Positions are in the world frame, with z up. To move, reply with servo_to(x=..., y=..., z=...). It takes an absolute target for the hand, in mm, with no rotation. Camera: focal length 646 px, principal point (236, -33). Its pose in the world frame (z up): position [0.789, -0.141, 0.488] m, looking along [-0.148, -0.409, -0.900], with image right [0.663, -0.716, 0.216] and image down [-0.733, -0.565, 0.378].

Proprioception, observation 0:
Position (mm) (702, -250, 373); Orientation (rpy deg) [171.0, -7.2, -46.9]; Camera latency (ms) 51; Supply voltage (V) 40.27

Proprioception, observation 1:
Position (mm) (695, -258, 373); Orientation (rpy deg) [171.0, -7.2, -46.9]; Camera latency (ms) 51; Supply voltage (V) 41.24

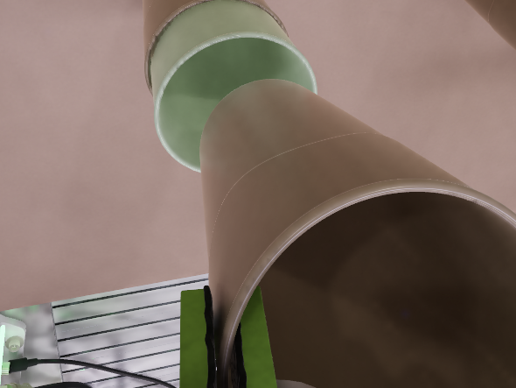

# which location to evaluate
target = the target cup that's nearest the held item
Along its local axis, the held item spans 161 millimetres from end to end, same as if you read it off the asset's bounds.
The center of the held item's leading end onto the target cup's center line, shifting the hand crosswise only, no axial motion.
servo_to(x=689, y=-255, z=373)
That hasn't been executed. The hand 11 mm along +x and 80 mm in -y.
servo_to(x=706, y=-338, z=373)
